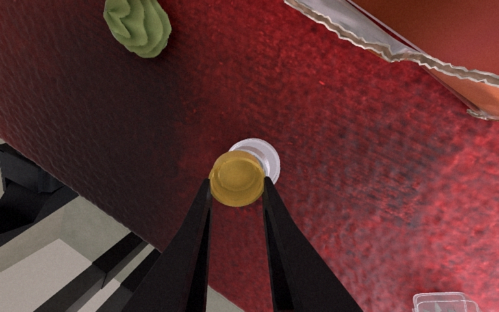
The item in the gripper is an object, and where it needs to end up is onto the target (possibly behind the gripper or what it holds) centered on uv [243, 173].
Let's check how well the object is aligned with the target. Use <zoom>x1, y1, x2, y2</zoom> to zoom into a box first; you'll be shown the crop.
<zoom>170, 90, 300, 220</zoom>
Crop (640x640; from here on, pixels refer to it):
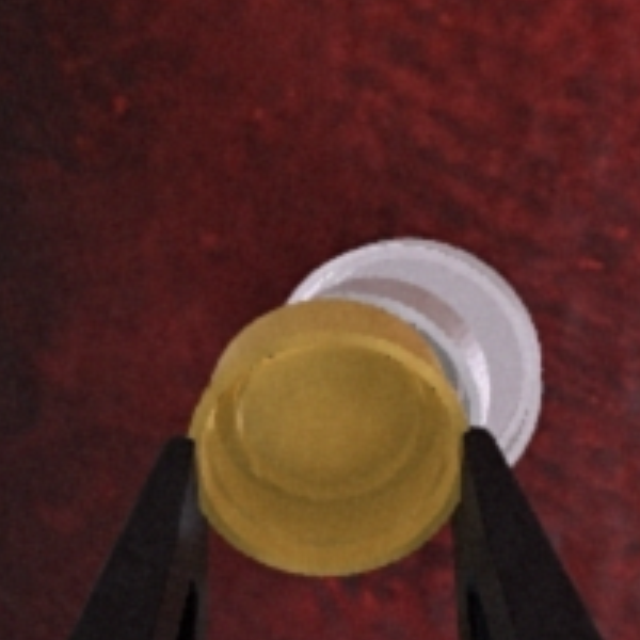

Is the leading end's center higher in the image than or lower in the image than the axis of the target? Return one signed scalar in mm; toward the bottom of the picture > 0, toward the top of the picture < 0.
-6.3

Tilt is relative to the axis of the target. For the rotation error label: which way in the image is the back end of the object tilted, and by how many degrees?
Right, 18°

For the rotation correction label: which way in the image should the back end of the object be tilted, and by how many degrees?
Left, 18°
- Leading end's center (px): (329,406)
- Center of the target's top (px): (359,411)
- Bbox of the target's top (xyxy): [244, 293, 482, 523]
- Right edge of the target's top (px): (482,424)
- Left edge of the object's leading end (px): (209,412)
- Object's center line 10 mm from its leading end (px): (330,447)
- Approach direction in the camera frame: [0.25, -0.29, 0.93]
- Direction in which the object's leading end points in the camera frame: [-0.07, -0.39, 0.92]
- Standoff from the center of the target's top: 13.6 mm
